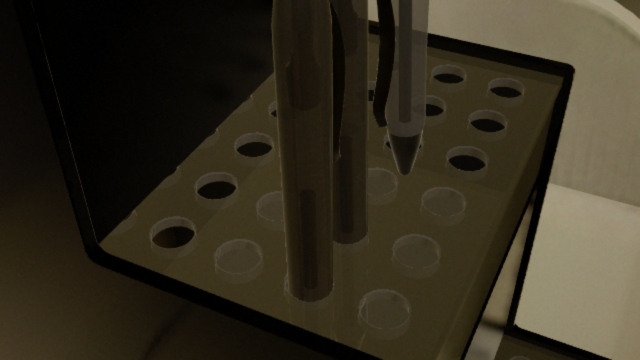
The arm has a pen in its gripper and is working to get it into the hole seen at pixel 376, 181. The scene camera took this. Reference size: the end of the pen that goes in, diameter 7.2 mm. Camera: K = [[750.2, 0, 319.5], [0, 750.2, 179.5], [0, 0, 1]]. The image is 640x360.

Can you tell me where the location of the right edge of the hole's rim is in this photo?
(396, 182)
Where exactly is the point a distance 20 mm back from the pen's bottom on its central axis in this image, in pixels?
(405, 110)
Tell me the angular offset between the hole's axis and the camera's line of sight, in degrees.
51.1°
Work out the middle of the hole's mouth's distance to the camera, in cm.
20.5 cm
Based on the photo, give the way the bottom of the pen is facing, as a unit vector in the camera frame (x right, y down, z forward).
[0.06, 0.80, 0.60]
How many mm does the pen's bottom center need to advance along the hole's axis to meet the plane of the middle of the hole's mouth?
0.9 mm
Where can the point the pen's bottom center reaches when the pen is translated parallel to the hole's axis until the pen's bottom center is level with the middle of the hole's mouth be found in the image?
(404, 175)
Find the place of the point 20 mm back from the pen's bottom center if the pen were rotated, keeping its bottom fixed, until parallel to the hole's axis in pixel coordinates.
(408, 112)
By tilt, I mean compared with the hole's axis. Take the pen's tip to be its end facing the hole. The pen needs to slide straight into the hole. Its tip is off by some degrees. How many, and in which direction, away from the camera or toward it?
2.0 degrees, toward the camera.
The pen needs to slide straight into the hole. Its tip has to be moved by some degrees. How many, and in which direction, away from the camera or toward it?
2.0 degrees, away from the camera.
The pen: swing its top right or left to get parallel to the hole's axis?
right
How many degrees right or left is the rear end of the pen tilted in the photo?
2.8° left.
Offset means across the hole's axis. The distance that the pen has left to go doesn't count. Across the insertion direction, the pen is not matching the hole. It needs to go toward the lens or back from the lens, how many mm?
Toward the lens, 3.2 mm.
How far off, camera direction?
3.2 mm too far from the camera.
